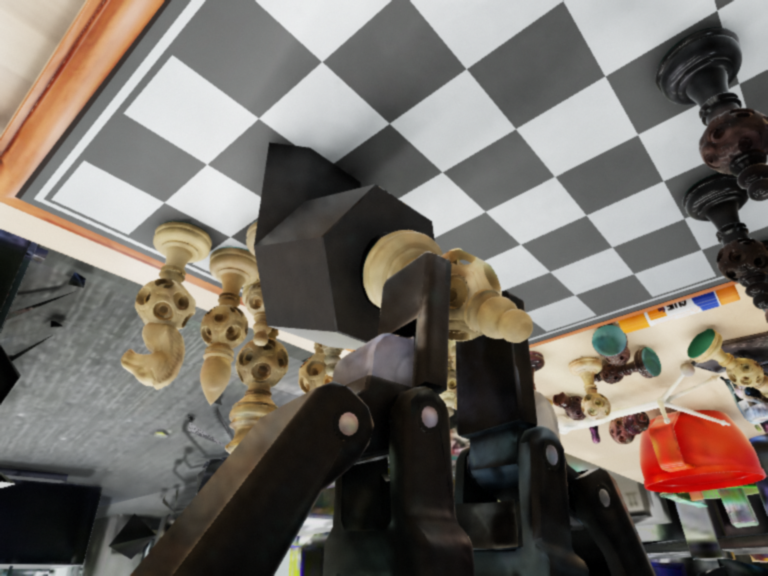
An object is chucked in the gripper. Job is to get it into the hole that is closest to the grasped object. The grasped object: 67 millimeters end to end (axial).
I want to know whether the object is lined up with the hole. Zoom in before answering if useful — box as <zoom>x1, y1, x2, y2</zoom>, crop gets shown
<zoom>240, 50, 620, 430</zoom>
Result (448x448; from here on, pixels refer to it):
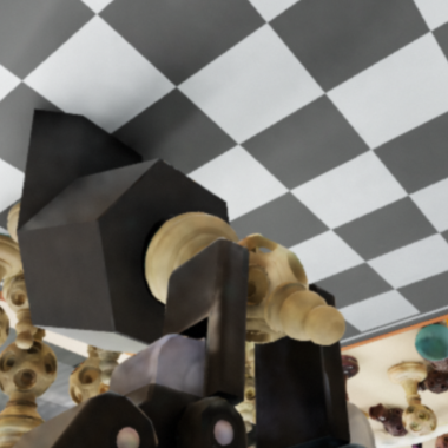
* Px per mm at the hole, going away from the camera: 2.4
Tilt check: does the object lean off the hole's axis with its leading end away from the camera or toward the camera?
Away
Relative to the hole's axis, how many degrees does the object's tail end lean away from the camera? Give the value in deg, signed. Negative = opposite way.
-20.5
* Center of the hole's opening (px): (176, 261)
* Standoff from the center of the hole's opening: 9.2 mm
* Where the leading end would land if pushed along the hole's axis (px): (166, 260)
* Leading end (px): (188, 259)
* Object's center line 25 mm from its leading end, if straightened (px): (255, 256)
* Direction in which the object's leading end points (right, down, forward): [-0.38, -0.22, 0.90]
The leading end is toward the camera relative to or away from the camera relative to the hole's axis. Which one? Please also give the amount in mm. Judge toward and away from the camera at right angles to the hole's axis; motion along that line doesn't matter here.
3.8 mm toward
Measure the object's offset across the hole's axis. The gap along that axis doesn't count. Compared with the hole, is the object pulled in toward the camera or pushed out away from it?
Pulled in
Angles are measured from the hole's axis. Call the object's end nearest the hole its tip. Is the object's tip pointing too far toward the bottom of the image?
No
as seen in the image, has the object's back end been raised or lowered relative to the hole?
it's been lowered.
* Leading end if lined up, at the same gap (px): (197, 260)
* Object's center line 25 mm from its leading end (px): (228, 277)
